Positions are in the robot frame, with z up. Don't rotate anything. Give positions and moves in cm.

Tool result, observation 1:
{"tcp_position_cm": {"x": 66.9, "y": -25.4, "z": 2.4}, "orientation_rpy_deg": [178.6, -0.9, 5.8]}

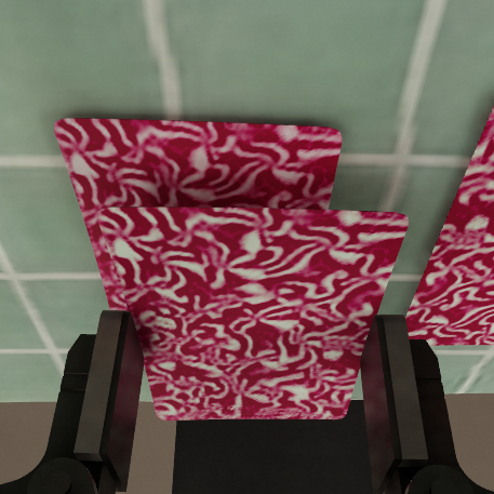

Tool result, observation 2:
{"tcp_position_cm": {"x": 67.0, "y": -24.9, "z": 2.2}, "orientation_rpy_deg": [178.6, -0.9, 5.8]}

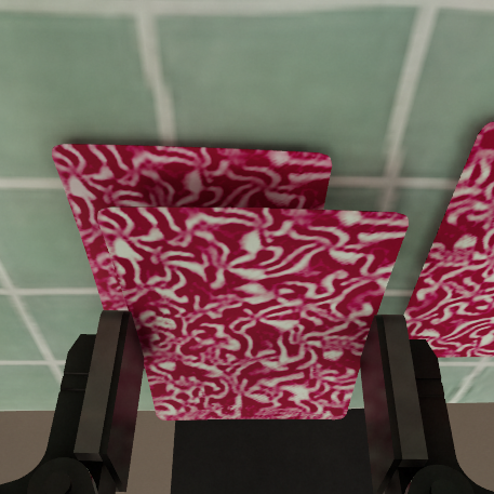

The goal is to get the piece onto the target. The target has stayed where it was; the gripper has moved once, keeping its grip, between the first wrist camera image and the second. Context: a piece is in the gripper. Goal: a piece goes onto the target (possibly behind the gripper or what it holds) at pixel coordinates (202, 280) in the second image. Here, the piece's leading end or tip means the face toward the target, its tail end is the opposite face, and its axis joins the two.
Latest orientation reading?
[178.6, -0.9, 5.8]
